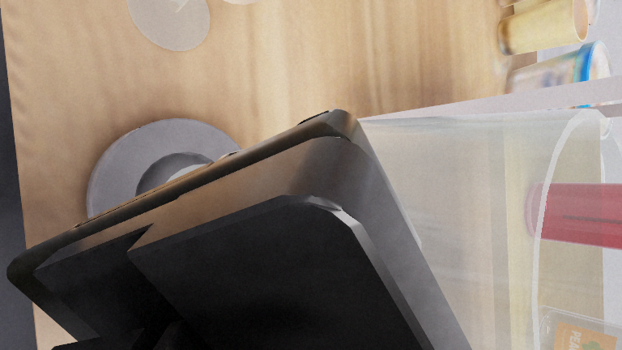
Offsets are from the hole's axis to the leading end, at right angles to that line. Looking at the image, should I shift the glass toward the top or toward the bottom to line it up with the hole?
Shift it toward the top of the image.

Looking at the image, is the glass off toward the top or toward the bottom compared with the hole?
It's off toward the bottom of the image.

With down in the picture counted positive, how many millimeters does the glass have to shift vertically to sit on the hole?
-5.2 mm

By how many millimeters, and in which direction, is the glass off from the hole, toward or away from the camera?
3.6 mm away from the camera
